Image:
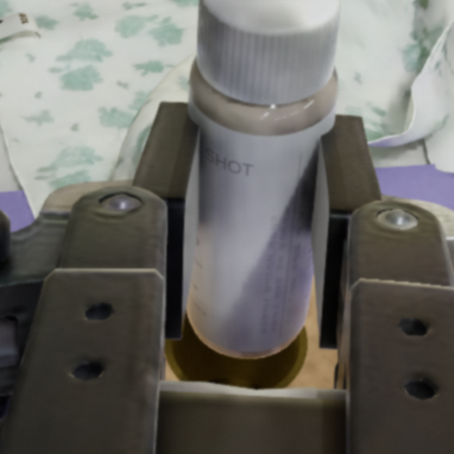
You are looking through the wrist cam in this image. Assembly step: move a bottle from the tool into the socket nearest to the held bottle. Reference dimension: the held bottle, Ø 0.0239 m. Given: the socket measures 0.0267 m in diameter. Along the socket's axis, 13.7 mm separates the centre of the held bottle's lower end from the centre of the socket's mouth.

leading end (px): (246, 310)
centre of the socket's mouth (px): (235, 339)
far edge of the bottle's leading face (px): (250, 263)
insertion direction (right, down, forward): [-0.08, 0.78, 0.62]
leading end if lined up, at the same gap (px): (239, 297)
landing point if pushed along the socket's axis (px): (242, 352)
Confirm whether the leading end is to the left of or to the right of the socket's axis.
right
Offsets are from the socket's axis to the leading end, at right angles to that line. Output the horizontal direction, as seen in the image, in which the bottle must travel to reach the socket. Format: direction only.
left
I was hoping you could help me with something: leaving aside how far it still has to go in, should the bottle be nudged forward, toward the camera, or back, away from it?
back
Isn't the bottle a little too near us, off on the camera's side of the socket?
Yes
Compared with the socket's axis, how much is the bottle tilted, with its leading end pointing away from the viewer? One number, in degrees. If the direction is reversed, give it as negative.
1
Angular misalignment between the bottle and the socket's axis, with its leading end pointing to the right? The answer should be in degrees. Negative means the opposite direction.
1
